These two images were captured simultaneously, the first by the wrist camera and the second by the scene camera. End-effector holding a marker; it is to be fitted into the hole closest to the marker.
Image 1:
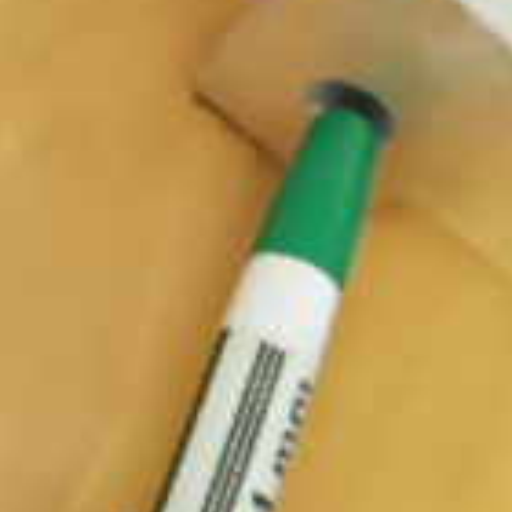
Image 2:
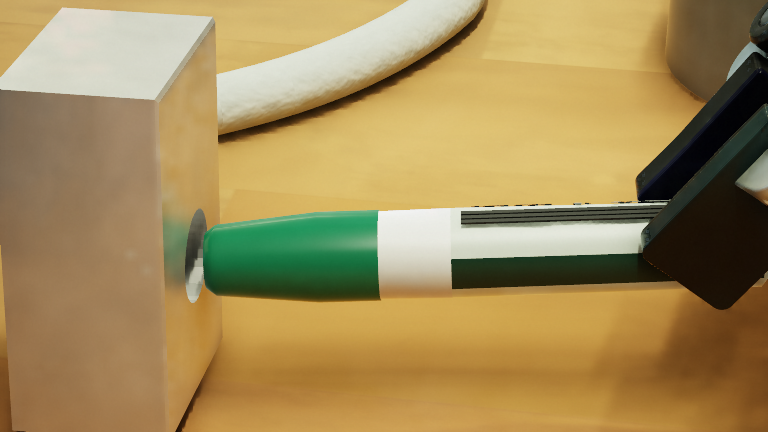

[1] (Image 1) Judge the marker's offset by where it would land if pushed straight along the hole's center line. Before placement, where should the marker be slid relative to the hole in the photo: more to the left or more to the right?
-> It should be slid more to the left.
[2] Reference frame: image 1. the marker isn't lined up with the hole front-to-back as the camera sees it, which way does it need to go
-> forward, toward the camera
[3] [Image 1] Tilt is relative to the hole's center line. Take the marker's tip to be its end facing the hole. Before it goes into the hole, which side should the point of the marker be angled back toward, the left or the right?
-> It should be angled back toward the right.
